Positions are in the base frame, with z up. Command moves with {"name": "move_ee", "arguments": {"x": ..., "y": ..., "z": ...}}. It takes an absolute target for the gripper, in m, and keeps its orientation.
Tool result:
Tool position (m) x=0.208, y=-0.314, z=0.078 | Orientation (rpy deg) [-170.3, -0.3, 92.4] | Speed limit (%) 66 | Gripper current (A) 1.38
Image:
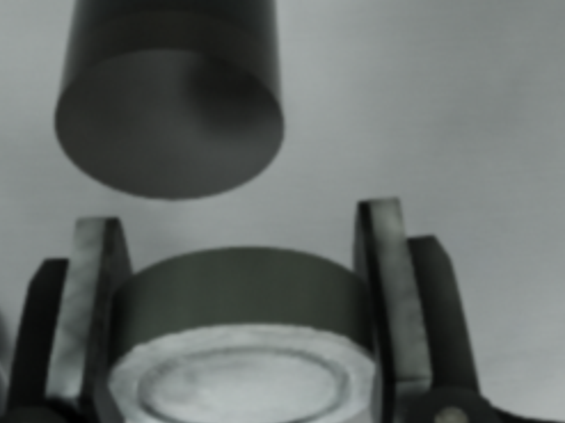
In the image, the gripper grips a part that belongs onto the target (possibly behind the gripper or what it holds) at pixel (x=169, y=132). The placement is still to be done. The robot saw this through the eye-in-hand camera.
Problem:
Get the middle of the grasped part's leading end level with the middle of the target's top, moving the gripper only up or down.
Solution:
{"name": "move_ee", "arguments": {"x": 0.208, "y": -0.314, "z": 0.043}}
